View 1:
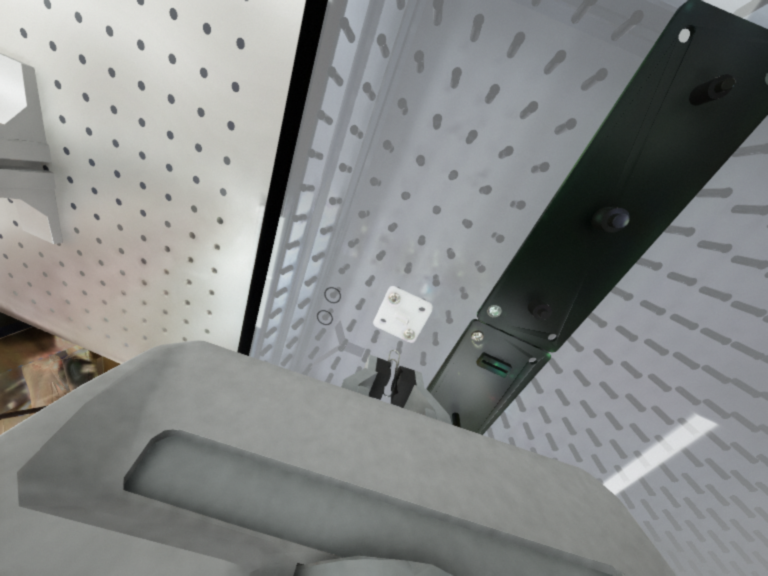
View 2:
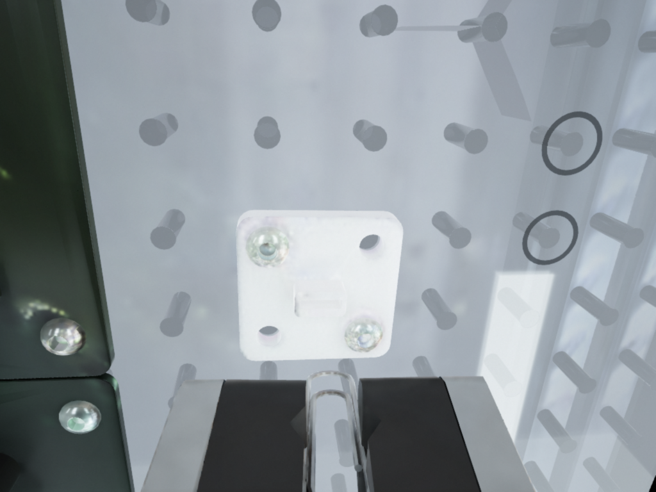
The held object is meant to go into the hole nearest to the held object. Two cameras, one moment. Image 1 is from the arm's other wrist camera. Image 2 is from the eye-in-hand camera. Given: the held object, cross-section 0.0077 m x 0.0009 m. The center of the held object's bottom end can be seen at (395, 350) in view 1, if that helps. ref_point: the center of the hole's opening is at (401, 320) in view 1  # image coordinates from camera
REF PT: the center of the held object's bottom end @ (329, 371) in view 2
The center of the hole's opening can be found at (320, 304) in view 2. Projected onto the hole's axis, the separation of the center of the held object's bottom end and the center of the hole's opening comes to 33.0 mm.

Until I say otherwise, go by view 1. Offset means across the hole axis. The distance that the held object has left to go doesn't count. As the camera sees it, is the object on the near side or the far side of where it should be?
the far side

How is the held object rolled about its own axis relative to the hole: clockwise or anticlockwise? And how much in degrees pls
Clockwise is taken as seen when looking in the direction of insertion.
Anticlockwise, 2 degrees

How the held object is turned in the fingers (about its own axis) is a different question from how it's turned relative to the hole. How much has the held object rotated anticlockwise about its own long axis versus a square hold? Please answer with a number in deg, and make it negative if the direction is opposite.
0

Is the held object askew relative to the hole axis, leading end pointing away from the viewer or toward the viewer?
Toward
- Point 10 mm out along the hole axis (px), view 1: (399, 326)
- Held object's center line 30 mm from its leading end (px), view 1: (388, 389)
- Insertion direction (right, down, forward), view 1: [0.18, -0.35, 0.92]
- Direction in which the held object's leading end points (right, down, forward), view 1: [0.18, -0.61, 0.77]
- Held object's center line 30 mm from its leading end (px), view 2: (335, 482)
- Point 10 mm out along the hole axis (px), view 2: (325, 327)
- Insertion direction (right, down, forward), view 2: [-0.12, -0.37, 0.92]
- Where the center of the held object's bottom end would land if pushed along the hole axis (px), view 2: (312, 283)
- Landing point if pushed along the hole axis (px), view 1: (400, 326)

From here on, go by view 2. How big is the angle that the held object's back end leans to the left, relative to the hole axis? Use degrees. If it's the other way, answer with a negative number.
+3

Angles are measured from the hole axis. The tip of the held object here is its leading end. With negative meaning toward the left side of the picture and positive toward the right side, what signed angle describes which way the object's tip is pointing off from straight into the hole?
+3°
